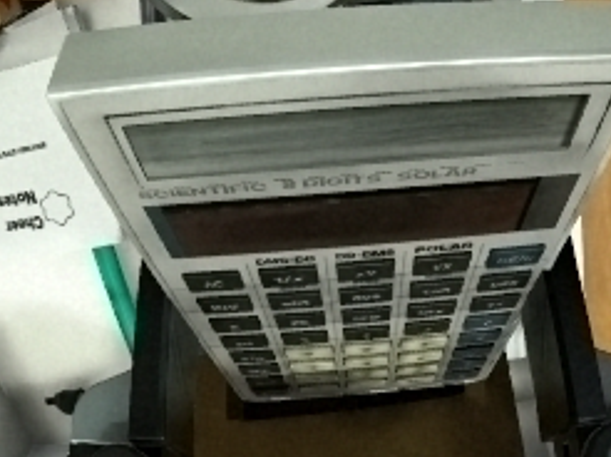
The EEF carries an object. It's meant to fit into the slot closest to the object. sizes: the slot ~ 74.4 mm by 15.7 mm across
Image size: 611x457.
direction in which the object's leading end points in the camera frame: [-0.03, 0.55, 0.83]
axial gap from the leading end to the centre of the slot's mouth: 10 mm
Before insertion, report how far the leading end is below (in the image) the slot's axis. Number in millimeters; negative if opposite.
0
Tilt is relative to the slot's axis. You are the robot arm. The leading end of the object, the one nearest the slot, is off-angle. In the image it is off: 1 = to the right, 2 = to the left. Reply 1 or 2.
2
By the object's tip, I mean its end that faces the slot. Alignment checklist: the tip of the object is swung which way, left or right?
left
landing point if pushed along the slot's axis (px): (368, 385)
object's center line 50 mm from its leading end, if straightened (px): (325, 314)
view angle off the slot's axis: 18.9 deg
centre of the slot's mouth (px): (341, 386)
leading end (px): (363, 376)
